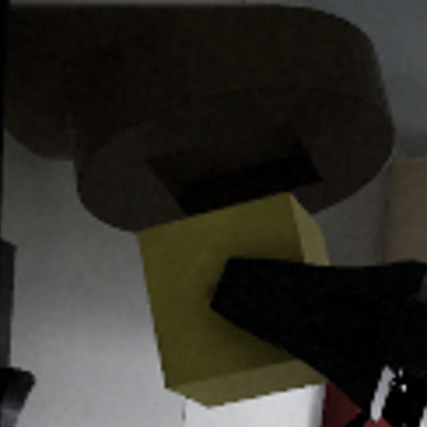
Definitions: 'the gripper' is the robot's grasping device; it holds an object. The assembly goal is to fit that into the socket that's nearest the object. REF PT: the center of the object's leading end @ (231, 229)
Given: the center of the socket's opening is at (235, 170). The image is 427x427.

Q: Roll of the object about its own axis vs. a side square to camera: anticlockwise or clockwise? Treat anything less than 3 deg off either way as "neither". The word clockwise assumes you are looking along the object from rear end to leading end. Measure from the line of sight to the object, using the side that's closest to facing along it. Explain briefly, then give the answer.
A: Across its leading end, its midline runs from (158, 247) to (306, 210)
Square to the camera, that would run from (155, 244) to (307, 213)
So it's rolled about 11° anticlockwise
=> anticlockwise

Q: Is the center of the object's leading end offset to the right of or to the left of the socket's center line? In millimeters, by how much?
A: 6.1 mm left

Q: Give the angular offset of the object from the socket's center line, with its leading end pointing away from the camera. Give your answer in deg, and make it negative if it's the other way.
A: -9

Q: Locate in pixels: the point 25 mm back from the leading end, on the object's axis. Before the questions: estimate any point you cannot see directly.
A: (244, 291)

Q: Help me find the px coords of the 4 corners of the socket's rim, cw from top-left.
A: (144, 160), (289, 119), (323, 180), (187, 216)

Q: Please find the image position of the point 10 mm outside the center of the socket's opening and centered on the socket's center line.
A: (240, 192)

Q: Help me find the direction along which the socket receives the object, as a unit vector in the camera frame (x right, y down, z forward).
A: [-0.09, -0.88, 0.46]

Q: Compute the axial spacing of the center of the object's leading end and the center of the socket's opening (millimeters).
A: 37.5

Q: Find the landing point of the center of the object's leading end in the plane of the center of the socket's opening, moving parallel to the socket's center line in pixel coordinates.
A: (215, 144)

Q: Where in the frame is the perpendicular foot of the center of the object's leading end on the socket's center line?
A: (251, 253)

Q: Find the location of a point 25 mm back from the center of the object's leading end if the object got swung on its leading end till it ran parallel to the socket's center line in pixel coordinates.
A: (242, 288)
